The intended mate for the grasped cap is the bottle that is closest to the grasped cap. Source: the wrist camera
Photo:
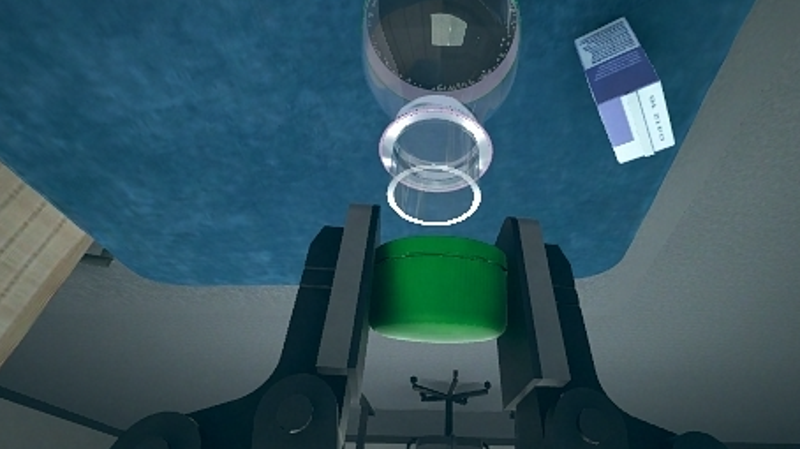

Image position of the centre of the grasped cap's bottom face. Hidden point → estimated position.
[439, 258]
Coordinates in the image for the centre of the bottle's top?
[433, 197]
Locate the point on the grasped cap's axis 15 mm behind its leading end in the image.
[437, 324]
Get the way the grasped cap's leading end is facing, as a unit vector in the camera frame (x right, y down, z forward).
[0.03, -0.90, 0.43]
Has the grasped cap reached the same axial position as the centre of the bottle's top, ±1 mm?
No
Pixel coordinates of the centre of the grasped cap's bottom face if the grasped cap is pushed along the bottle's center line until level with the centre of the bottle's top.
[441, 194]
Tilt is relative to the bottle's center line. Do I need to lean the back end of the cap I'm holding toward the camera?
Yes.
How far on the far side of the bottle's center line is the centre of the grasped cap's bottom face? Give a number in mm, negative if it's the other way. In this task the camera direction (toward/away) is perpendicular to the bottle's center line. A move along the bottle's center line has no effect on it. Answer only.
-1.6
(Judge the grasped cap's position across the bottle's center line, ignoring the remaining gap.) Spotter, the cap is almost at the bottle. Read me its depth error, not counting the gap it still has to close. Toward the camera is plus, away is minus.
+1.6 mm
